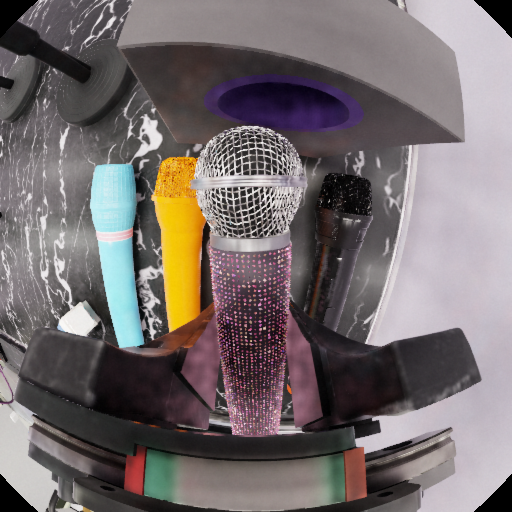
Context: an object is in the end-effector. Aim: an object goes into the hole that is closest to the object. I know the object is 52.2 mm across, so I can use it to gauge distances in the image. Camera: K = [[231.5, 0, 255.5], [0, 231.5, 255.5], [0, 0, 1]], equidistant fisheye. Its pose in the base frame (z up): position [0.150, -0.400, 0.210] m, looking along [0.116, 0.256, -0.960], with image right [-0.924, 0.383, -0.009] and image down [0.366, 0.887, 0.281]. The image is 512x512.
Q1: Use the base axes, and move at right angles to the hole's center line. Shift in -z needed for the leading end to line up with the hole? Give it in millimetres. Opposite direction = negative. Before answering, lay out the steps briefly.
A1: Move right ≈ 14.5 mm, along [-0.89, 0.46, 0.00]
Move away from the camera ≈ -9.7 mm, along [0.00, 0.00, -1.00]
z: 14.5 × 0.0 + -9.7 × -1.0 = 9.7 mm
=> -9.7

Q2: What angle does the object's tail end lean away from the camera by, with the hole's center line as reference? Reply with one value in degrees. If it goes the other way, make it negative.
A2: 1

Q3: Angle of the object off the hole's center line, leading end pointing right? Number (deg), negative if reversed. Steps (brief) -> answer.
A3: Leading end at (248, 127)
50 mm back along its center line: (249, 234)
If it were straight, that would be at (239, 234)
The difference has a component of 10.7 px right
At about 2.14 px/mm, that's 10.7 / 2.14 = 5.0 mm
Its tail end leans asin(5.0 / 50) = 6° that way, so its leading end points left
=> -6

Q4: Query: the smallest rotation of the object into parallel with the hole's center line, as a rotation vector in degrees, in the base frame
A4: [1, 0, -6]

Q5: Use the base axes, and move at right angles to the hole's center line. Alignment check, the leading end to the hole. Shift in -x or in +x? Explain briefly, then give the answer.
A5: Move right ≈ 14.5 mm, along [-0.89, 0.46, 0.00]
Move away from the camera ≈ -9.7 mm, along [0.00, 0.00, -1.00]
x: 14.5 × -0.89 + -9.7 × 0.0 = -12.9 mm
=> -x

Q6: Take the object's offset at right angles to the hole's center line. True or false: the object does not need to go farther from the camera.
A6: True

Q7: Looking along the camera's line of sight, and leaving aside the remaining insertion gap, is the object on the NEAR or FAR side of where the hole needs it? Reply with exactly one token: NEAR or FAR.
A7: FAR

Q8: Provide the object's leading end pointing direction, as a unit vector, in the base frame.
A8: [-0.37, -0.93, 0.01]
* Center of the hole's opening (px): (283, 110)
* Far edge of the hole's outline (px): (278, 127)
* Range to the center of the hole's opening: 10.2 cm
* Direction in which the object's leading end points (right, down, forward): [-0.01, -0.96, -0.29]
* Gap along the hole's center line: 6.5 mm
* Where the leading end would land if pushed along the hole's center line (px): (249, 114)
